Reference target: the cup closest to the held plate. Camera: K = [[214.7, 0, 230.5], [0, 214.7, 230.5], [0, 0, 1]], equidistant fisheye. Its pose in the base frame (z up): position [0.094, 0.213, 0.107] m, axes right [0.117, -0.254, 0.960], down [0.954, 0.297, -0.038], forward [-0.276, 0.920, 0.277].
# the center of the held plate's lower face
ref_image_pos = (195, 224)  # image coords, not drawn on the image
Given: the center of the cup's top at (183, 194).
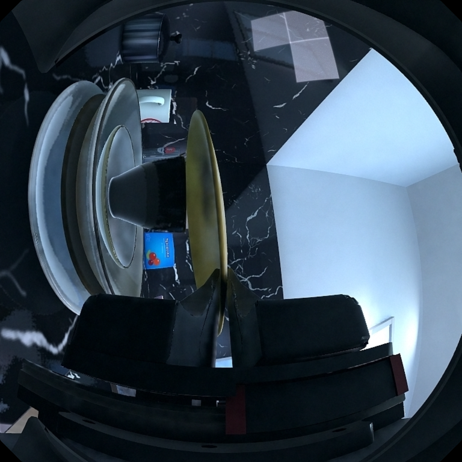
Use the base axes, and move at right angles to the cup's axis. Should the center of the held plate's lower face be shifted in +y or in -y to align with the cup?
-y
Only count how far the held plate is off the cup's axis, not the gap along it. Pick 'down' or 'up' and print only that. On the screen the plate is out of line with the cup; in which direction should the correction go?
up
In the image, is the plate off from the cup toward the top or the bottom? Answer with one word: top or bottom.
bottom
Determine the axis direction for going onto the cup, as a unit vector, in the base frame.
[0.00, 0.00, -1.00]
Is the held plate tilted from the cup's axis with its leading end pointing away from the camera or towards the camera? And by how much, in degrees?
0°
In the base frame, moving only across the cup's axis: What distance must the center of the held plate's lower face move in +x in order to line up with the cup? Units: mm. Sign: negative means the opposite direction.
-29.3
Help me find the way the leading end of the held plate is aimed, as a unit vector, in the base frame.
[0.05, 0.03, -1.00]
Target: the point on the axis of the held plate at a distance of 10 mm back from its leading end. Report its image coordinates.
(204, 223)
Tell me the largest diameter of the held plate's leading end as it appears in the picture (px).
228
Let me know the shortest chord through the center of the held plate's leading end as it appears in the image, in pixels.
30
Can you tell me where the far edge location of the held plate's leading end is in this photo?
(187, 219)
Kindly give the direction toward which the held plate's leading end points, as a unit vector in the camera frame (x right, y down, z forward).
[-0.96, 0.09, -0.26]
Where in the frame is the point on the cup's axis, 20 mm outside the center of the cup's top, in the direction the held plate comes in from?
(202, 194)
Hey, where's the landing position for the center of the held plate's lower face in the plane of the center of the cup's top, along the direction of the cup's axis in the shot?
(183, 224)
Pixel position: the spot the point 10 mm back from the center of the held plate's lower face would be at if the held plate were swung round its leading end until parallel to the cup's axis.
(204, 224)
